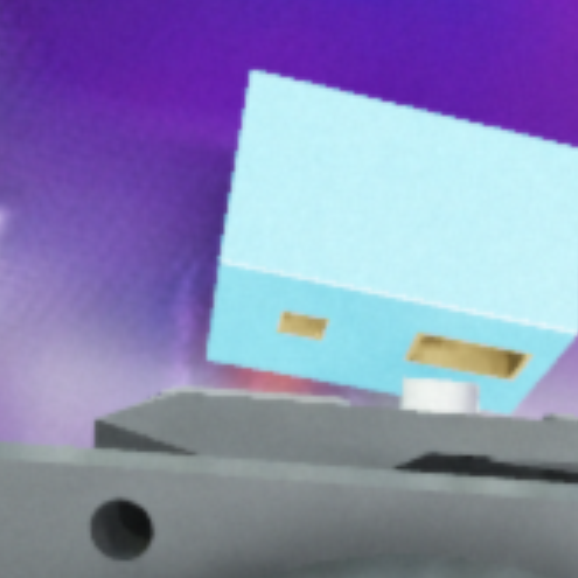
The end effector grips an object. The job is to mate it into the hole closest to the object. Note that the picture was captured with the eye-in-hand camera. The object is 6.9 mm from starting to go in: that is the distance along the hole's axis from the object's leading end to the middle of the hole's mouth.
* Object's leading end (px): (440, 385)
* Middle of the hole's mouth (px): (467, 357)
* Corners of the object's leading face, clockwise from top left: (402, 377), (480, 383), (477, 393), (402, 387)
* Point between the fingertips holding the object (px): (432, 561)
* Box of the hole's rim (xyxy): [409, 334, 527, 378]
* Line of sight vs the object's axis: 68°
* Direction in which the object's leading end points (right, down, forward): [0.07, -0.96, 0.27]
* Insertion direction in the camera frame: [0.08, -0.94, 0.33]
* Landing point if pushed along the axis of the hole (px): (443, 349)

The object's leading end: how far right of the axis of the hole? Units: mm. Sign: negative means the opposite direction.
-4

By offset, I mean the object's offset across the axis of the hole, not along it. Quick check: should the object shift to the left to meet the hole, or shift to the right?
It should shift to the right.

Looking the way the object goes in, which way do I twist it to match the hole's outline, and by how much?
Clockwise, 12°

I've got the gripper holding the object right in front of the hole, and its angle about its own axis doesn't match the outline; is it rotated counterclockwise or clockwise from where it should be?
It's rotated 12° counterclockwise from where it should be.

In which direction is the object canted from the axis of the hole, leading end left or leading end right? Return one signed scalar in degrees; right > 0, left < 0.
0

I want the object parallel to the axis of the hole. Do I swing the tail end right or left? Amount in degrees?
0°

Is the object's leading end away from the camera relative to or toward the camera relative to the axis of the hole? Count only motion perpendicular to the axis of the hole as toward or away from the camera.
Toward

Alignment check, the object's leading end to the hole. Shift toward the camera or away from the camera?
Away

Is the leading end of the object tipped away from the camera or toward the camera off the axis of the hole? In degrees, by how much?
4° toward
